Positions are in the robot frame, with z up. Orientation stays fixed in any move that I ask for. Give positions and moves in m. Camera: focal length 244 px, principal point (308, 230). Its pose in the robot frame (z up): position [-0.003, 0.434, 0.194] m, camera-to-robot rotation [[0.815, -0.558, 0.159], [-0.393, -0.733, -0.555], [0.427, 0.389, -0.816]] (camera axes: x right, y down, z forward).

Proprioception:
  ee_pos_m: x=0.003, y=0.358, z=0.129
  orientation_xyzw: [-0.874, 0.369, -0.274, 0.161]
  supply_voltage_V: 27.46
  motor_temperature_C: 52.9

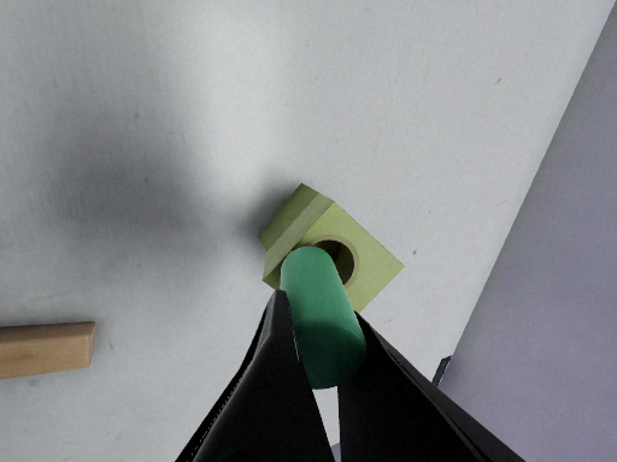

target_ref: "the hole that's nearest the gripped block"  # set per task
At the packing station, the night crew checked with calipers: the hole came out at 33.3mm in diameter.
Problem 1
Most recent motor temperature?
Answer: 52.9 C

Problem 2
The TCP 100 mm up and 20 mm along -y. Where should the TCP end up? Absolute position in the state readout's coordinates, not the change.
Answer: x=0.003, y=0.338, z=0.229
